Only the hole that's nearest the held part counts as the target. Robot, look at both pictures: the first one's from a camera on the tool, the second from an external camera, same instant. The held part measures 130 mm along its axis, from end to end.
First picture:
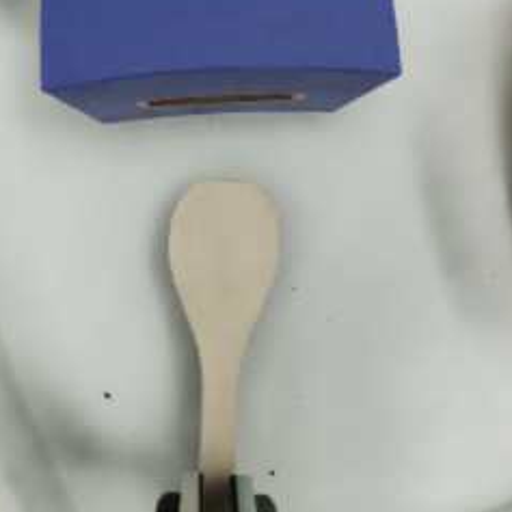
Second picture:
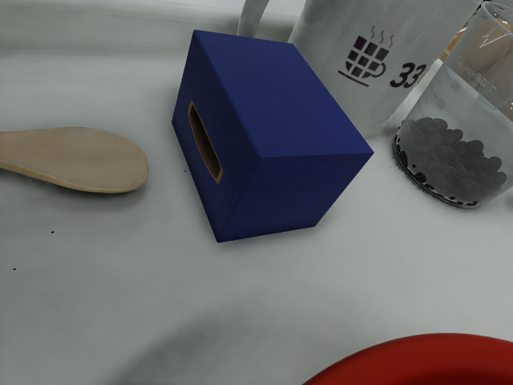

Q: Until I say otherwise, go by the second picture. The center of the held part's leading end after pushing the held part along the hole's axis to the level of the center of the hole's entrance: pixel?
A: [196, 163]
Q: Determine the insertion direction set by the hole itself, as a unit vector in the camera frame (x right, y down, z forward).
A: [0.86, -0.08, 0.50]
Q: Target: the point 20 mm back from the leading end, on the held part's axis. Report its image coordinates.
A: [91, 159]
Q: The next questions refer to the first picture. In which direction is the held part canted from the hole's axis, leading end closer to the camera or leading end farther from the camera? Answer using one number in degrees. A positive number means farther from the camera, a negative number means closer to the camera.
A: +8
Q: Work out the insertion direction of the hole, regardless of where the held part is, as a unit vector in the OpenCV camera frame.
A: [-0.06, -0.95, -0.32]
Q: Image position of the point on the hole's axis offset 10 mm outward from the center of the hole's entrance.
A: [224, 139]
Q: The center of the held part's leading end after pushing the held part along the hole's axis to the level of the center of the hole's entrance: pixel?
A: [222, 108]
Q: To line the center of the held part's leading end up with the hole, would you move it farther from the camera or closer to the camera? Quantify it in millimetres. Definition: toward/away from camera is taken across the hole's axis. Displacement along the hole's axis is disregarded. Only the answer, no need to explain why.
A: 12 mm closer
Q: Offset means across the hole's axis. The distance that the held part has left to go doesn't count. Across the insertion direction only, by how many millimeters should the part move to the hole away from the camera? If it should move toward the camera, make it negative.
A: -12 mm
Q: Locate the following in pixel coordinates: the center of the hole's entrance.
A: [221, 99]
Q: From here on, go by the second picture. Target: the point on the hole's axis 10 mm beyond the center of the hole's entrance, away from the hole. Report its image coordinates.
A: [178, 142]
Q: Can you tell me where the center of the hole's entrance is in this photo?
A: [202, 142]
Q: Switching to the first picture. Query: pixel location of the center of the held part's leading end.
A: [226, 179]
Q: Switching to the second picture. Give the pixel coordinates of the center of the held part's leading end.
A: [147, 166]
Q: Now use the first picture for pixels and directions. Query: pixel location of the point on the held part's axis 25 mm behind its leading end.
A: [223, 270]
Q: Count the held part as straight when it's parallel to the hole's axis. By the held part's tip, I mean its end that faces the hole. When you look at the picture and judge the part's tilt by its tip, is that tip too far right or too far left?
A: The tip is too far right.
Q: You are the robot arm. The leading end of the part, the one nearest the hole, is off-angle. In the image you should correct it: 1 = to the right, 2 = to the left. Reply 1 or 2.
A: 2
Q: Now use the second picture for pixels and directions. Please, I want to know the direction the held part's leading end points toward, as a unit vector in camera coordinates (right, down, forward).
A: [0.84, 0.07, 0.54]
